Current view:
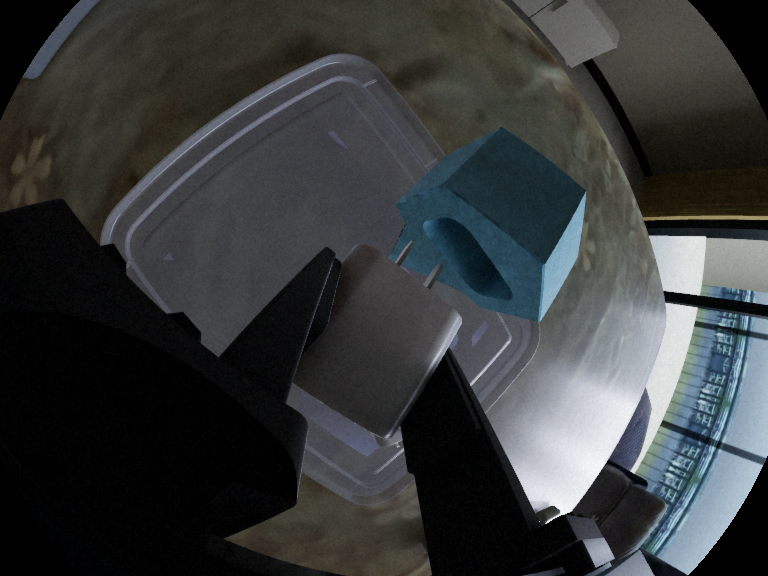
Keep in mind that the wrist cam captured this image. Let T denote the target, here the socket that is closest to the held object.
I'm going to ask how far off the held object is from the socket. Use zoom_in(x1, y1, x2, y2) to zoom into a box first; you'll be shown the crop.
zoom_in(210, 50, 620, 460)
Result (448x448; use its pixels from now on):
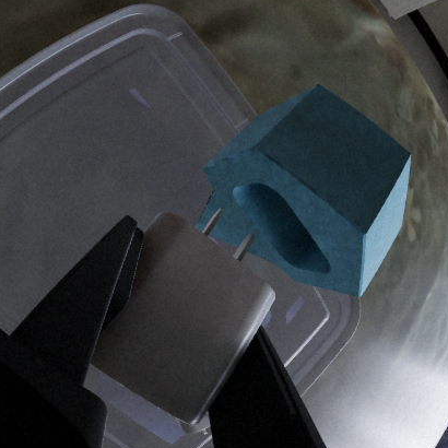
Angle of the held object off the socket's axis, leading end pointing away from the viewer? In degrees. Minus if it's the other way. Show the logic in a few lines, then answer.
If it were straight, the held object would be seen about 69° from end-on
It's seen about 62° from end-on
Its back end leans 69 - 62 = 7° toward the viewer, so its leading end points away from the viewer
=> +7
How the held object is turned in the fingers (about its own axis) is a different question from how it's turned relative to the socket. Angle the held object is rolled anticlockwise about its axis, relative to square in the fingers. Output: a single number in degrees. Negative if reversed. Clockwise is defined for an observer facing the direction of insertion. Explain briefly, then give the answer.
Across its leading end, its midline runs from (219, 208) to (253, 235)
Square in the fingers, that would run from (221, 207) to (251, 236)
So it's rolled about 10° anticlockwise
=> +10
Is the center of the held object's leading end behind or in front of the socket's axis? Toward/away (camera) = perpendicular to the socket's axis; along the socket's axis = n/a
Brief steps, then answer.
Leading end at (236, 222), socket at (281, 231)
Gap along the axis ≈ 12.8 mm
Pushed straight in, it lands at (260, 195)
Its miss has a component of 13.0 px toward the viewer
Scale that way ≈ 1.24 px/mm
Offset = 13.0 / 1.24 = 10.5 mm
=> in front
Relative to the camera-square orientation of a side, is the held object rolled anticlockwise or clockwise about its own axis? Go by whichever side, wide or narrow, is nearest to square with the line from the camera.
clockwise
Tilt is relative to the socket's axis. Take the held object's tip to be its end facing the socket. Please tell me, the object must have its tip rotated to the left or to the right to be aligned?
To the right.
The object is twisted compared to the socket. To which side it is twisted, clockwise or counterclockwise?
Counterclockwise
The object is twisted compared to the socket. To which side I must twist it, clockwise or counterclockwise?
Clockwise
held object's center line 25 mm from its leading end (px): (194, 285)
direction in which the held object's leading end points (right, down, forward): [0.54, -0.79, 0.30]
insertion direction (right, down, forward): [0.66, -0.73, 0.17]
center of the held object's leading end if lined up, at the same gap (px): (260, 256)
